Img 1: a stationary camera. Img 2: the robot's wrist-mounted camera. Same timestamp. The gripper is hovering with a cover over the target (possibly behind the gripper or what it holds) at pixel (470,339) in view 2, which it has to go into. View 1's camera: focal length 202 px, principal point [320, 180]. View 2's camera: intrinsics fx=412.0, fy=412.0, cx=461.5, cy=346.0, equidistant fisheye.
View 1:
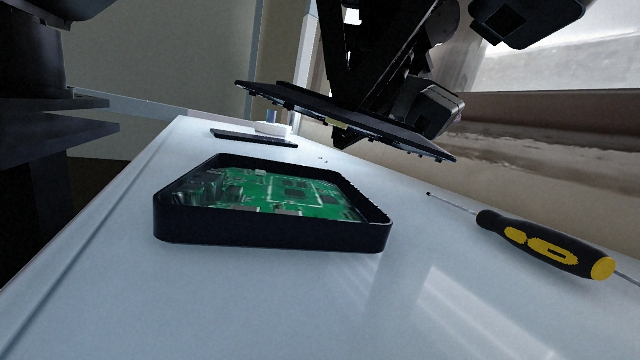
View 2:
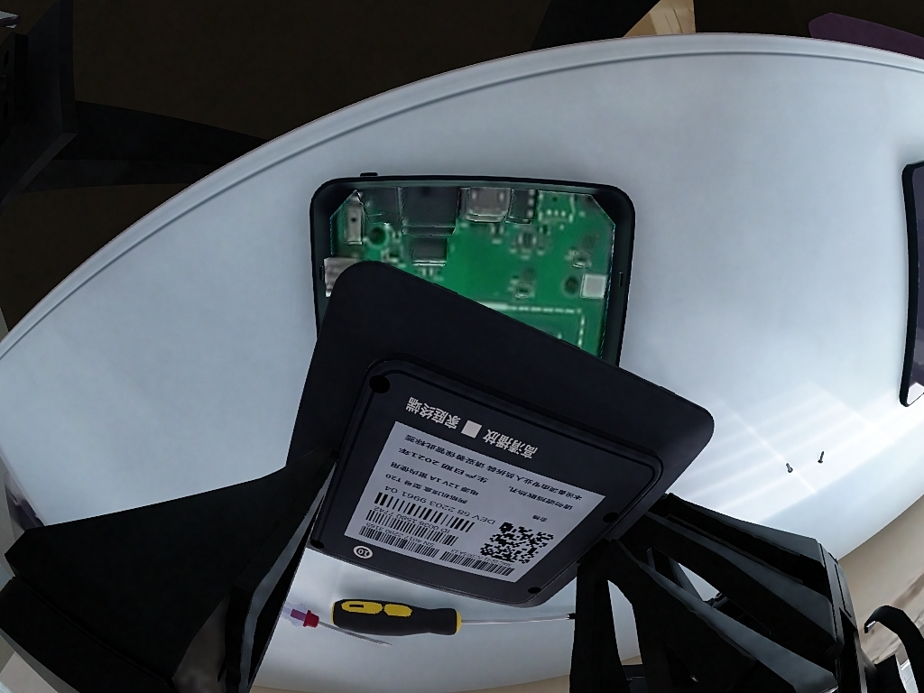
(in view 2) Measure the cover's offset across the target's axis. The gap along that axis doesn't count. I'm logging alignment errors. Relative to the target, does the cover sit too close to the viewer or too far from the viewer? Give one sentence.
It sits too far from the viewer.
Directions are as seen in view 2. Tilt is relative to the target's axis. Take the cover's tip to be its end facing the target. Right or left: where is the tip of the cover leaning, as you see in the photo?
right
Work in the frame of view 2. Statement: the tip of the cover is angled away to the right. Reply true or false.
true
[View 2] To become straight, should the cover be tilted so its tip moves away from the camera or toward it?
It should be tilted so its tip moves away from the camera.
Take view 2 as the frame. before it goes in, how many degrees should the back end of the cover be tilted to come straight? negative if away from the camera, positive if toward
+7°
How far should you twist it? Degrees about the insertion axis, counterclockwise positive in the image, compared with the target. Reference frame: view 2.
+23
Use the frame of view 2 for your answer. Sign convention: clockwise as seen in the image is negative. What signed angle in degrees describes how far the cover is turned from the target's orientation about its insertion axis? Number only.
-23
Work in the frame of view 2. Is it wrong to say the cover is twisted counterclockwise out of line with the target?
Yes
